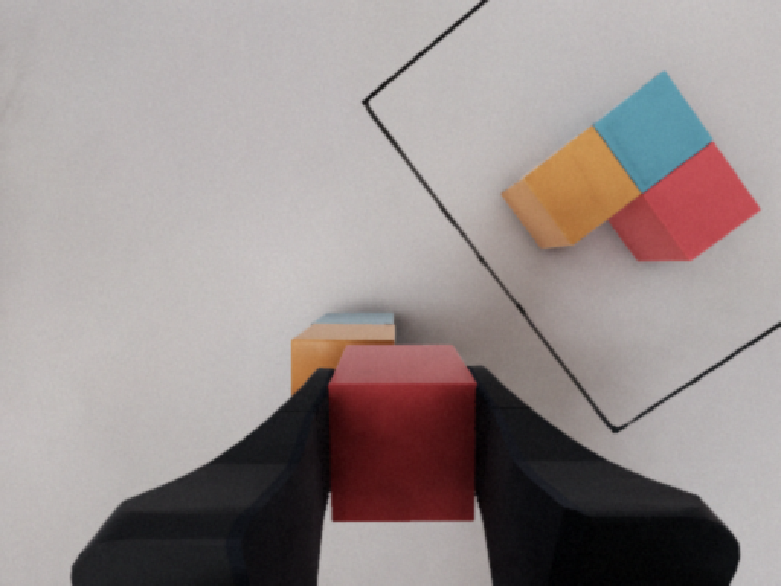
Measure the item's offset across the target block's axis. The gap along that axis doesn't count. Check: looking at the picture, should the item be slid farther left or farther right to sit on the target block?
Farther left
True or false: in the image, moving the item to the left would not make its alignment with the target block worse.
True
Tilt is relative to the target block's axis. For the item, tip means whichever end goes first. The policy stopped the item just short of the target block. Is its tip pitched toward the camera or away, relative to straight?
Its tip is pitched toward the camera.
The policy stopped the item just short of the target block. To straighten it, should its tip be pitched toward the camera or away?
Its tip should be pitched away from the camera.
